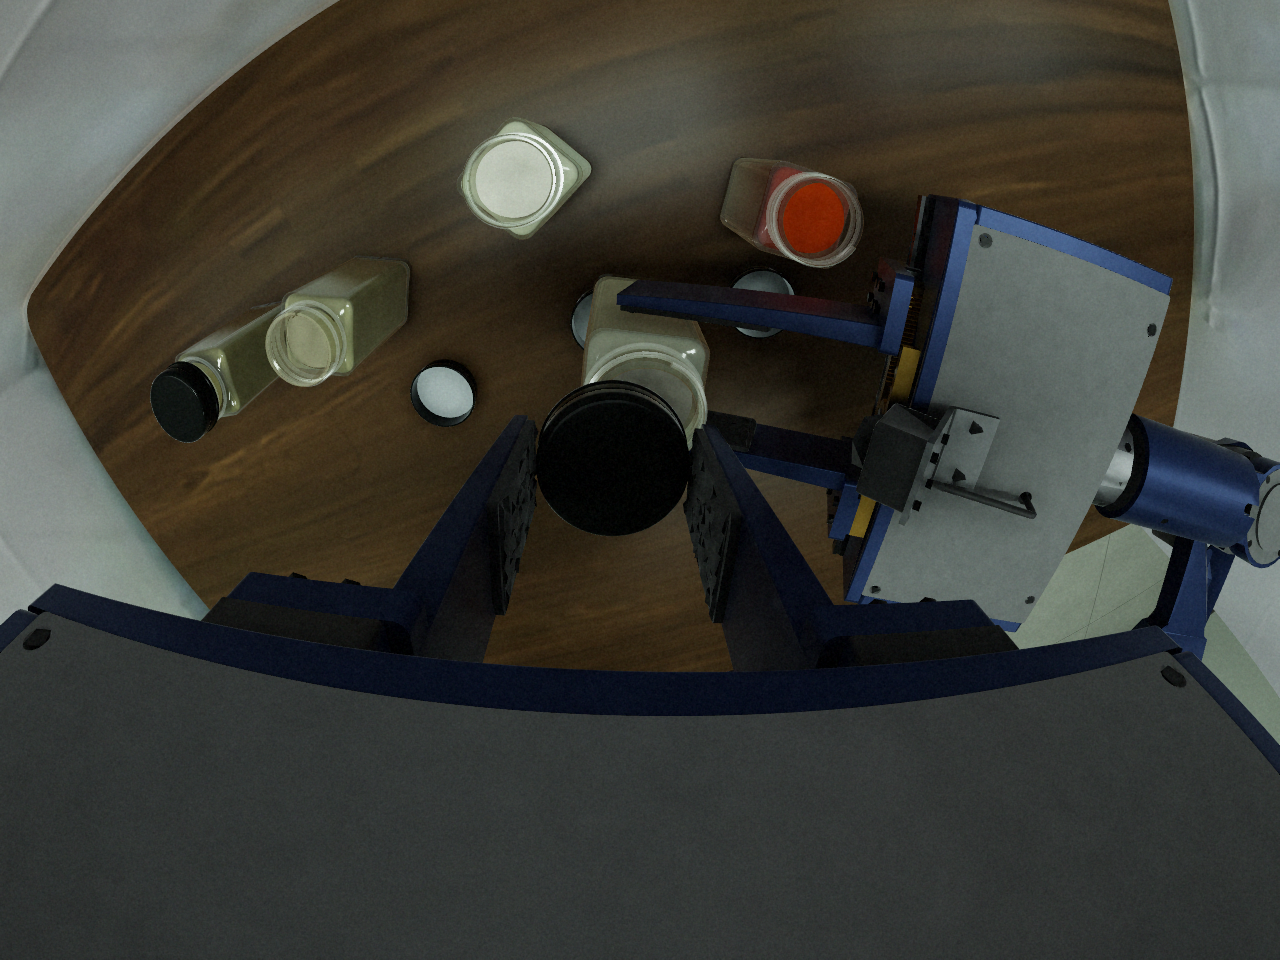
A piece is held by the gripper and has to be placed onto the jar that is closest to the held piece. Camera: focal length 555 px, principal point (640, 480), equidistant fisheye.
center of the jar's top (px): (645, 419)
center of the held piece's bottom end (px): (612, 452)
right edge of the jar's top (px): (706, 416)
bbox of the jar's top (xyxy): [584, 362, 705, 470]
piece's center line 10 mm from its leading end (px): (612, 465)
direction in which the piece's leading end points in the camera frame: [-0.05, -0.39, 0.92]
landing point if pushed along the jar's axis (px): (612, 430)
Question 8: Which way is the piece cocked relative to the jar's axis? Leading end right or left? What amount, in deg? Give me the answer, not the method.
1.2° left
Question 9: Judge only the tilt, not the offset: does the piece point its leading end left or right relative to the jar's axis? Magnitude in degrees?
1.2° left
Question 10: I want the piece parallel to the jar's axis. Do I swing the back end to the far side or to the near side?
far side
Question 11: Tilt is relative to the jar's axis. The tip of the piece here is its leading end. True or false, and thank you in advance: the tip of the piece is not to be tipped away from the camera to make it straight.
True
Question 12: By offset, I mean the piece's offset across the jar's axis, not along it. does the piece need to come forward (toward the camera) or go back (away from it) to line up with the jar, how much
forward, 3.2 mm
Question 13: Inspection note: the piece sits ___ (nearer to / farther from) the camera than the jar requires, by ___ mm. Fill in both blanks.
Farther from, 3.2 mm
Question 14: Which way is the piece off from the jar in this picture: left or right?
left
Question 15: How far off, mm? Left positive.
9.7 mm
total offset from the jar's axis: 10.3 mm
